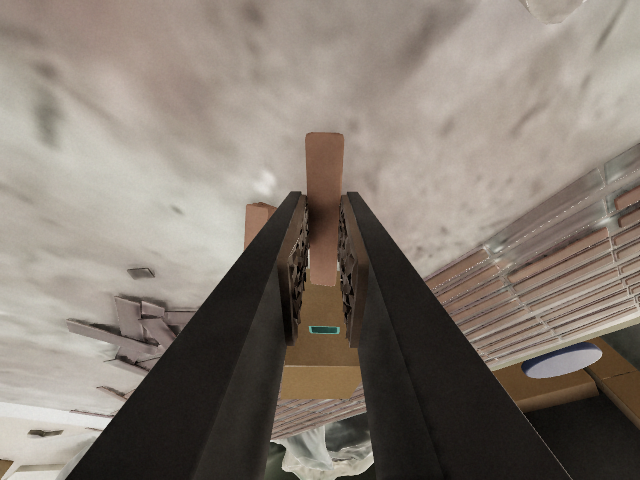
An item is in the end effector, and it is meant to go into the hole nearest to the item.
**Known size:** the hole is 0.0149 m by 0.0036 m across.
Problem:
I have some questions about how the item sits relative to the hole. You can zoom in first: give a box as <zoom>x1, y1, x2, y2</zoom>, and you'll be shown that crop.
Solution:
<zoom>220, 160, 420, 360</zoom>
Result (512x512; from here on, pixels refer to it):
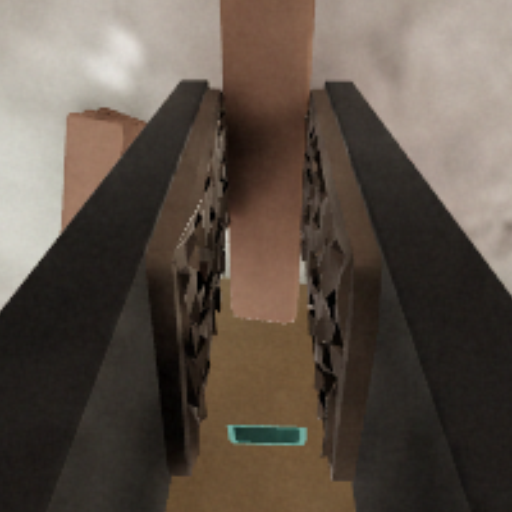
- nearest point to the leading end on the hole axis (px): (296, 340)
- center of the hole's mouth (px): (267, 435)
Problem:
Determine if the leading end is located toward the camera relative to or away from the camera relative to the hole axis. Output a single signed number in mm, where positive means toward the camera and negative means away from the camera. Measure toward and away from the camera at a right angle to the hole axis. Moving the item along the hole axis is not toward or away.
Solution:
-2
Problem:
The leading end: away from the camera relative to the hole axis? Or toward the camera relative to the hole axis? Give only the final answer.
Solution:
away
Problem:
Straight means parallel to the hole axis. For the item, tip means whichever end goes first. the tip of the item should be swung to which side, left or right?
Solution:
left
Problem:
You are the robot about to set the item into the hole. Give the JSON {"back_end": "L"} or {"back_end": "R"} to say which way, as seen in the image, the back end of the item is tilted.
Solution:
{"back_end": "L"}
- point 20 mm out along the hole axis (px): (284, 379)
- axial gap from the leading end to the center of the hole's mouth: 32 mm
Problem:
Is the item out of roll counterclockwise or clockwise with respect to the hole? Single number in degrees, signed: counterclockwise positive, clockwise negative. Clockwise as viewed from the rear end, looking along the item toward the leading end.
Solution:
-12.7
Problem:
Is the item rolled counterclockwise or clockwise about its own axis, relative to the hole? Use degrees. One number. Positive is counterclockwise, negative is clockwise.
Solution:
-12.7
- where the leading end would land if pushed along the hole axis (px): (240, 416)
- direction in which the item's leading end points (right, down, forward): [0.00, 0.83, 0.56]
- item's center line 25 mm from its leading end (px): (264, 210)
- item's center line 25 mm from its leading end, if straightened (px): (288, 215)
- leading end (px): (263, 320)
